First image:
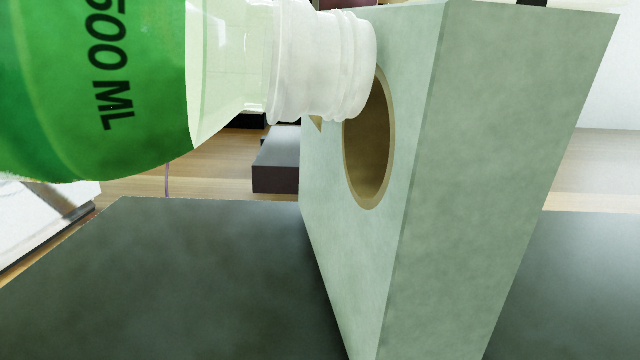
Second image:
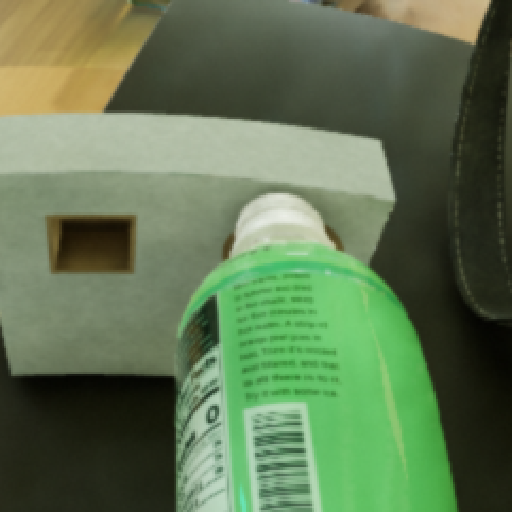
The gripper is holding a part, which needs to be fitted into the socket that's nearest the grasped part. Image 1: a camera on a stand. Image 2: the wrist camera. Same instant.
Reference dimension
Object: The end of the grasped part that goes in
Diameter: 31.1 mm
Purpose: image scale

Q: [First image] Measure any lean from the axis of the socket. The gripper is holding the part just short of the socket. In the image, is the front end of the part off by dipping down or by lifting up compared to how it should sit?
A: down
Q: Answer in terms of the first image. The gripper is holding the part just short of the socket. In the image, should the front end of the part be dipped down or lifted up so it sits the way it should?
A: up
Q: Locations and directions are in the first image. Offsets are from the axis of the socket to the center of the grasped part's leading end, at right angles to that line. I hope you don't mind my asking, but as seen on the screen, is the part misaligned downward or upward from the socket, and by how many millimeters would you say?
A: Upward, 18 mm
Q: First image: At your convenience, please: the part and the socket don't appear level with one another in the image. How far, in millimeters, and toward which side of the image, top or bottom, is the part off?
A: Toward the top, 18 mm
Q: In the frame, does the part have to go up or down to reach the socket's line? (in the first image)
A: It has to go down in the frame.
